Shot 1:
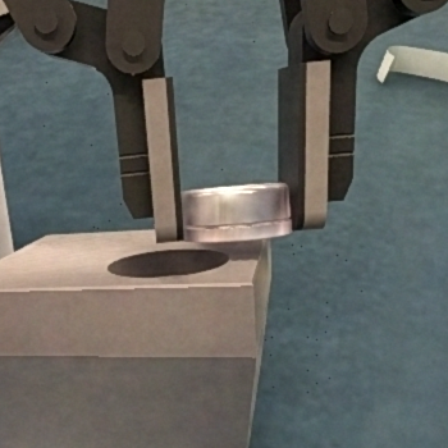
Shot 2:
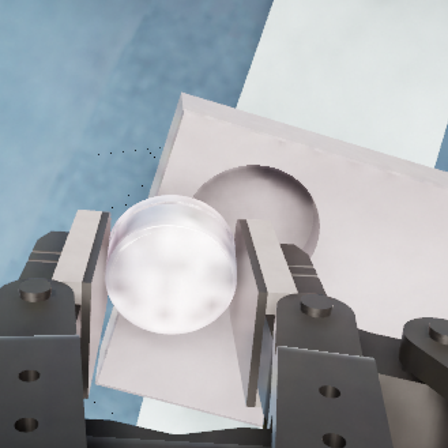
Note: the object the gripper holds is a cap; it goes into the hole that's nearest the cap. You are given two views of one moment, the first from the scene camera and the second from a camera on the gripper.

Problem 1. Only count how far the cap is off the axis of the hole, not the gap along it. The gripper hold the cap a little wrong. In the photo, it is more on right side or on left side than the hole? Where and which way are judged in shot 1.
Right side
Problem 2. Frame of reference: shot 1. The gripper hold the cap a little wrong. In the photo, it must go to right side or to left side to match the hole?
Left side
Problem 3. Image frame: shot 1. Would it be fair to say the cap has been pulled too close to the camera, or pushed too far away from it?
pushed
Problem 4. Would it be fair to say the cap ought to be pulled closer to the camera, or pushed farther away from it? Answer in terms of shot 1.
pulled
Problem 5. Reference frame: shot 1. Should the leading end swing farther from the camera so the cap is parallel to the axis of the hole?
Yes
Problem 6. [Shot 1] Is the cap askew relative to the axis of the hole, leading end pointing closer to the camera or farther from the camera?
Closer
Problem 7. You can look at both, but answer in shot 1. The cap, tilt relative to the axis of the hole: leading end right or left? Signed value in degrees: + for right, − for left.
-0.1
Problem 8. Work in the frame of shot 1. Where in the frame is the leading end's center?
[234, 236]
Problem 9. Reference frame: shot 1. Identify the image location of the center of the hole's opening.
[167, 262]
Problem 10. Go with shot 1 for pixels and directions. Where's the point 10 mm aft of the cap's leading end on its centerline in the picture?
[232, 196]
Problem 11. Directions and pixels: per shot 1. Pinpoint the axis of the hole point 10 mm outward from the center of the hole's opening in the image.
[164, 222]
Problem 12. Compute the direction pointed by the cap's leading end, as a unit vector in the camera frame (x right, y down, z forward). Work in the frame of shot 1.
[0.09, 0.98, 0.19]
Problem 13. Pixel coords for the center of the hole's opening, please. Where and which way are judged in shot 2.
[250, 230]
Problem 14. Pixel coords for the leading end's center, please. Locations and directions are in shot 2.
[171, 252]
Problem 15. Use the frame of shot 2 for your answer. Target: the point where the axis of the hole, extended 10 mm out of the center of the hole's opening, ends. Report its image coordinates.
[256, 249]
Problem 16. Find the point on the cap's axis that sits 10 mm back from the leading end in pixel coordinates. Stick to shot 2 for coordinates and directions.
[171, 276]
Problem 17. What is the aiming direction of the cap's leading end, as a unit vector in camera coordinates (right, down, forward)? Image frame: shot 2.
[0.02, -0.42, 0.91]
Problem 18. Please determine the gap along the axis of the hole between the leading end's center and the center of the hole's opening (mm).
4
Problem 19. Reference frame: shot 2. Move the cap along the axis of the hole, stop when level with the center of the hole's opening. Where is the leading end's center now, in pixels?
[171, 244]
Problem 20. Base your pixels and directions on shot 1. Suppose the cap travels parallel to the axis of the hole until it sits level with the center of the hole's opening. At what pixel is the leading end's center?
[235, 252]
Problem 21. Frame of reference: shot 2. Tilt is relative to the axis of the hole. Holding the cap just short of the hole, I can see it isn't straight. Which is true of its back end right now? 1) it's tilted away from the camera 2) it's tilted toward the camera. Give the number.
1
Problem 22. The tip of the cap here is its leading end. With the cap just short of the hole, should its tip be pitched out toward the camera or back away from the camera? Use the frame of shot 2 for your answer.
Back away from the camera
